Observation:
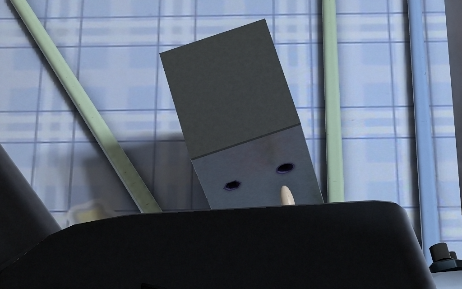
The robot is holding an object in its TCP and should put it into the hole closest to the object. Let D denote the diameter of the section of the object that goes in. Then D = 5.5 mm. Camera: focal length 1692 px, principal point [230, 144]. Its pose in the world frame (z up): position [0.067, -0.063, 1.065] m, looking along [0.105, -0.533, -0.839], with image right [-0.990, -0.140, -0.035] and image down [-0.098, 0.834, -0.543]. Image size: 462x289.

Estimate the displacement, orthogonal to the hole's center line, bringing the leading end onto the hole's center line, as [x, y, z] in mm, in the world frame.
[-2.2, -0.9, 2.5]
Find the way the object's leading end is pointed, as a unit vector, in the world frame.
[0.34, -0.92, 0.21]
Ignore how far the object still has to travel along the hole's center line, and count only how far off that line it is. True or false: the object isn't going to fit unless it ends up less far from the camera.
True
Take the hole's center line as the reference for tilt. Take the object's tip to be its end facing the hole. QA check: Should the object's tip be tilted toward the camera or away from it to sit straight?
The tip should be tilted 12° away from the camera.
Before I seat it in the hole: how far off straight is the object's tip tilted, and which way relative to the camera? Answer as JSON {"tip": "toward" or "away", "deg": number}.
{"tip": "toward", "deg": 12}
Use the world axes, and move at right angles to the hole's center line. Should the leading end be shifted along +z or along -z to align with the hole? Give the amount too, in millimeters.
+z, 2.5 mm
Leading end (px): [283, 185]
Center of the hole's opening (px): [285, 168]
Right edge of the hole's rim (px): [293, 165]
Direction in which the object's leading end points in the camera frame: [-0.22, -0.91, 0.35]
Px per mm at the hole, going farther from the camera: 1.3
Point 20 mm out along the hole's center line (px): [299, 210]
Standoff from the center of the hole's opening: 6.0 mm
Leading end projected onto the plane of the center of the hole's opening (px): [279, 173]
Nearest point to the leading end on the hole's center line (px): [289, 180]
